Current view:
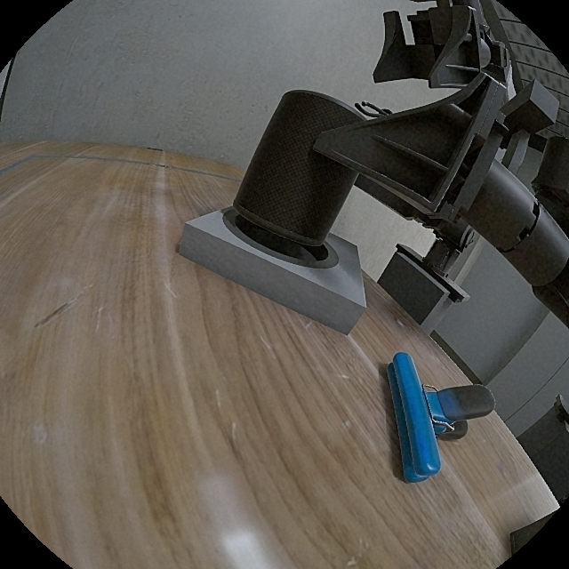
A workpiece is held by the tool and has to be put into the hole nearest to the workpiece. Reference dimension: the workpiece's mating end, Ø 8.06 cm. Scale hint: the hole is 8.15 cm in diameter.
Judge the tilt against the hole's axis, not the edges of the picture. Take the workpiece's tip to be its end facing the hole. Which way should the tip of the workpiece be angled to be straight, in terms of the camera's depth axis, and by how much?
Away from the camera, 6°

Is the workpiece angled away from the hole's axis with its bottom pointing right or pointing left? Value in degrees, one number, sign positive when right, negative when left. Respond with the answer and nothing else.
-2

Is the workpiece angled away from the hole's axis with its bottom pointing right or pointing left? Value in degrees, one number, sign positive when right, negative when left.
-2

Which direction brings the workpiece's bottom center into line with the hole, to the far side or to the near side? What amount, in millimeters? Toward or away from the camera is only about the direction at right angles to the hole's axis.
Can't tell exactly from this view: probably between 12 mm to the near side and 1 mm to the near side. A closer look or another angle would help.
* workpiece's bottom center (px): (277, 224)
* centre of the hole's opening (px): (282, 233)
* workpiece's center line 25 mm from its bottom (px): (290, 196)
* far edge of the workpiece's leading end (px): (280, 218)
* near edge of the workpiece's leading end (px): (273, 233)
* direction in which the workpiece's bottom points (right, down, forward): [-0.41, 0.83, 0.38]
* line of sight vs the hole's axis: 72°
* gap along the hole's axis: 5 mm
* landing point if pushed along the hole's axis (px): (275, 229)
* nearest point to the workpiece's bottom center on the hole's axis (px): (285, 228)
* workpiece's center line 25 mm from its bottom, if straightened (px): (289, 196)
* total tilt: 7°
